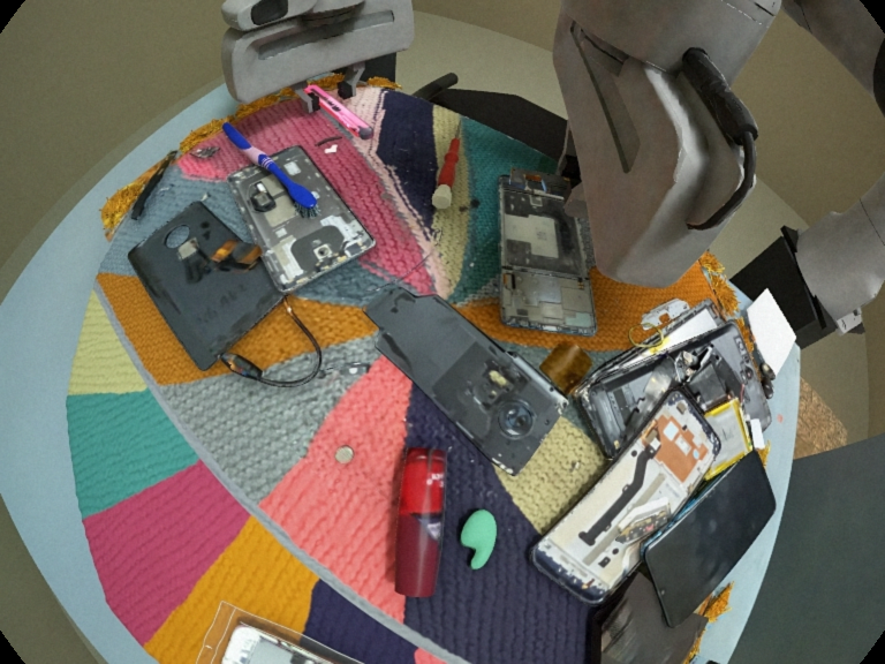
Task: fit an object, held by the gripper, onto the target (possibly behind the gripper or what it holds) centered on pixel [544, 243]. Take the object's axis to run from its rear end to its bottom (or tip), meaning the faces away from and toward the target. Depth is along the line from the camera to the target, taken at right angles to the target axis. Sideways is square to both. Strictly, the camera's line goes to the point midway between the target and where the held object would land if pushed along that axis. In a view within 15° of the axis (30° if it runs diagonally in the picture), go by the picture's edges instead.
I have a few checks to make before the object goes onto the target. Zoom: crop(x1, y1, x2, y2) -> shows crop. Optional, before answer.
crop(390, 120, 660, 390)
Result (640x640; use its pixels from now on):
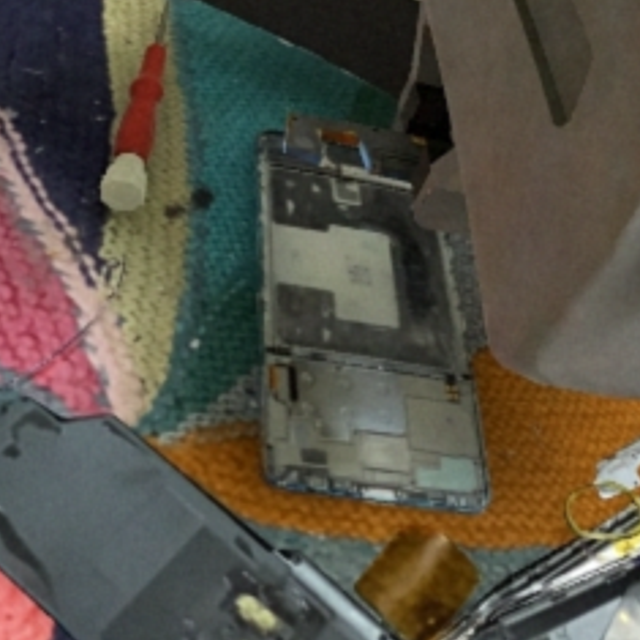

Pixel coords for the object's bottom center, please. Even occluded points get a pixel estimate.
[396, 158]

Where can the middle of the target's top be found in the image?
[367, 294]

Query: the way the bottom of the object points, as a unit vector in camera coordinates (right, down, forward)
[-0.09, 0.35, 0.93]

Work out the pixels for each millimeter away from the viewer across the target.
2.1

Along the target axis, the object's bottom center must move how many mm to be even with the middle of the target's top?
63.0 mm

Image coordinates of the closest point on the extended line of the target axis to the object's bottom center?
[437, 165]

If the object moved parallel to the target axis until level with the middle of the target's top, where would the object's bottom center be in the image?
[331, 290]

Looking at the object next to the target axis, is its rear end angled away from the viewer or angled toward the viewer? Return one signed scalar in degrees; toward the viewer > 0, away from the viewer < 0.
3.2

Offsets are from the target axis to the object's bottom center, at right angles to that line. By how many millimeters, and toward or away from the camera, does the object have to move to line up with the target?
6.3 mm away from the camera.
